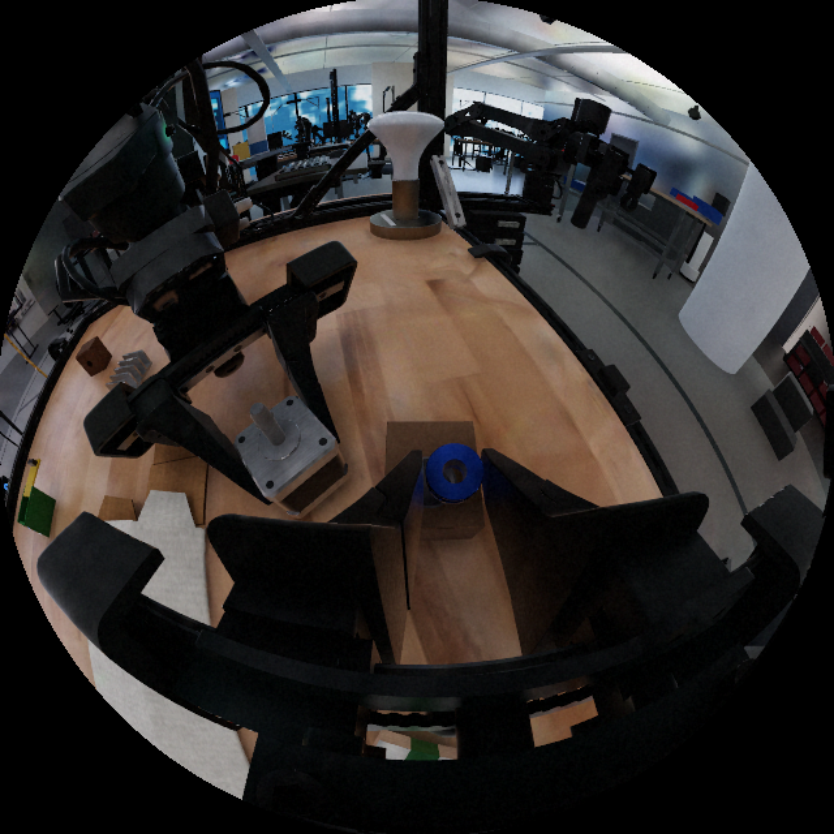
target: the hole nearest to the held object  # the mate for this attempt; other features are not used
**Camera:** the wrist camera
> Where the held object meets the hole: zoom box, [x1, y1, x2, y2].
[390, 420, 540, 570]
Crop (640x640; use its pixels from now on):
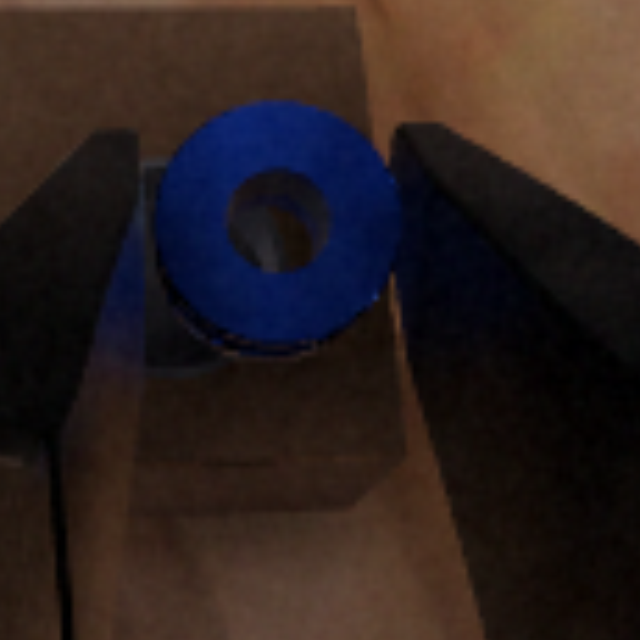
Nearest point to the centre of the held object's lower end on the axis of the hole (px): (178, 202)
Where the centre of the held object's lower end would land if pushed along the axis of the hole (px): (247, 309)
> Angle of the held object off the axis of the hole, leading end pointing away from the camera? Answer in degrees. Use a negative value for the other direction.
11
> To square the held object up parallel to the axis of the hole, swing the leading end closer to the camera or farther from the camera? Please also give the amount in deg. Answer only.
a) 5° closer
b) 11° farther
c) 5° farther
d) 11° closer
d
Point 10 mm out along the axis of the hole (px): (174, 227)
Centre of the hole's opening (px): (168, 264)
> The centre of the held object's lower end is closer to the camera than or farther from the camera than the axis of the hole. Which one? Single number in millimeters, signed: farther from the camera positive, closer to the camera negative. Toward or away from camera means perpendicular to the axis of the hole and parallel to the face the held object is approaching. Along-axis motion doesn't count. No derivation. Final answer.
-2.8
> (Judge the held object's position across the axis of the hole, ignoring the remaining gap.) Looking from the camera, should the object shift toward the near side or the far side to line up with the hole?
Far side
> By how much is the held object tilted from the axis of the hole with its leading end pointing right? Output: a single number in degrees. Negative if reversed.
1
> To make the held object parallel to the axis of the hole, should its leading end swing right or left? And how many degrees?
1° left
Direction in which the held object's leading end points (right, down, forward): [0.05, 0.39, 0.92]
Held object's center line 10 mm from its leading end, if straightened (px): (282, 208)
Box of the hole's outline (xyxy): [60, 167, 275, 367]
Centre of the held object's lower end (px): (267, 252)
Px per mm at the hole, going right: 9.7
